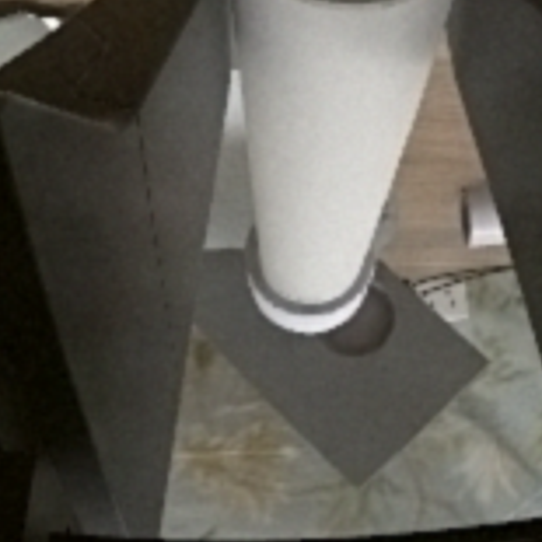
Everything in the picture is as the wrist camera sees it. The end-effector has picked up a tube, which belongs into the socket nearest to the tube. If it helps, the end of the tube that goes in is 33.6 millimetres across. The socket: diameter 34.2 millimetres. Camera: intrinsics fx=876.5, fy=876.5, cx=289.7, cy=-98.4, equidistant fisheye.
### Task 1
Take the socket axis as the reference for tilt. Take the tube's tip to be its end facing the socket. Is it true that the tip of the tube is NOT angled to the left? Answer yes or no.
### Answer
no
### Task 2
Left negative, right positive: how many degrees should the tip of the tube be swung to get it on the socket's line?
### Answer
6°
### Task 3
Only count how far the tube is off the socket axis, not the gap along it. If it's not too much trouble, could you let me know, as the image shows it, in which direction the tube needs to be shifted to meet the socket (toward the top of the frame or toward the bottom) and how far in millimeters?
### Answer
Toward the bottom of the frame, 3.8 mm
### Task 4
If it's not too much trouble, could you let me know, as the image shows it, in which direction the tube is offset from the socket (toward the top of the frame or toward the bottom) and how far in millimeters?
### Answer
Toward the top of the frame, 3.8 mm
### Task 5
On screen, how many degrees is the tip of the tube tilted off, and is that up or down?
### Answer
5°, down
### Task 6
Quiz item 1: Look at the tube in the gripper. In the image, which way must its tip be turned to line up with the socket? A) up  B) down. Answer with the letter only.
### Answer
A
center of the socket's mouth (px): (354, 317)
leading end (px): (308, 276)
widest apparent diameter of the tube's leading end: 117 px
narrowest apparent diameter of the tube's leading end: 110 px
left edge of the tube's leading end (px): (250, 275)
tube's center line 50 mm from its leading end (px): (313, 233)
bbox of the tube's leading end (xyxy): [250, 221, 367, 333]
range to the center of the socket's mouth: 37.8 cm
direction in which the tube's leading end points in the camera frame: [0.00, 0.59, 0.80]
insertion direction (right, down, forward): [0.10, 0.51, 0.85]
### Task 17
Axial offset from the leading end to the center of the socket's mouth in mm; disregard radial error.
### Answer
Hard to tell when looking along the axis: probably 96 to 135 mm. A look from the side would help.
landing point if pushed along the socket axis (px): (332, 308)
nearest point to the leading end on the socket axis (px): (339, 288)
